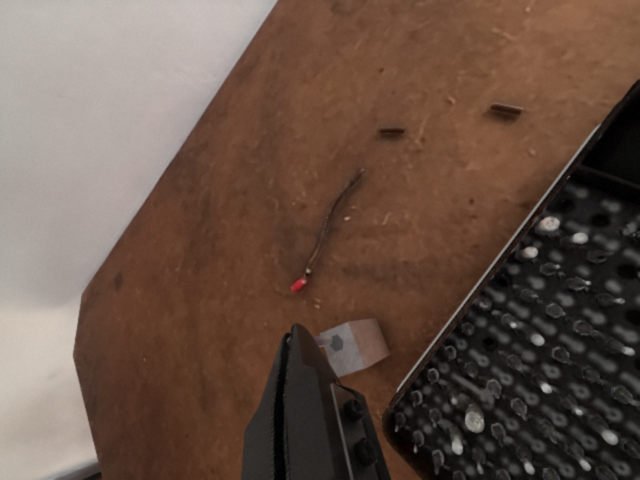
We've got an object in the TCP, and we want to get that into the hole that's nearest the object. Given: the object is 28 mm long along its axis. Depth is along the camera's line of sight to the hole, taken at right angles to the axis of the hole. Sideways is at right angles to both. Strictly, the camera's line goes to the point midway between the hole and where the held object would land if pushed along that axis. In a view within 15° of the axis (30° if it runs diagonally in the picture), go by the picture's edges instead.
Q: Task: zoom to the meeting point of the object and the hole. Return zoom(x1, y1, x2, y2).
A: zoom(270, 310, 370, 410)
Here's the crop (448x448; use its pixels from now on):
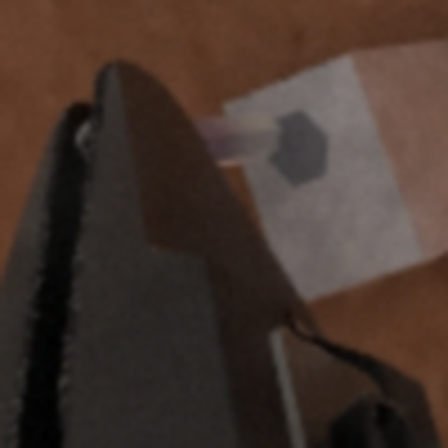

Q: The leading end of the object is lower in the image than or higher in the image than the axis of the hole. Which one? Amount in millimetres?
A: 2.0 mm higher

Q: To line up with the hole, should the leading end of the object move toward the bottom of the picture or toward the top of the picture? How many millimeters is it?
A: 2.0 mm down
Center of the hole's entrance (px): (298, 148)
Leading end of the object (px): (261, 135)
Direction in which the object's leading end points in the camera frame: [0.47, 0.23, 0.85]
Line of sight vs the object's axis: 27°
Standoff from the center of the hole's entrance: 7.6 mm
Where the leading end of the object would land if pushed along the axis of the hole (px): (293, 128)
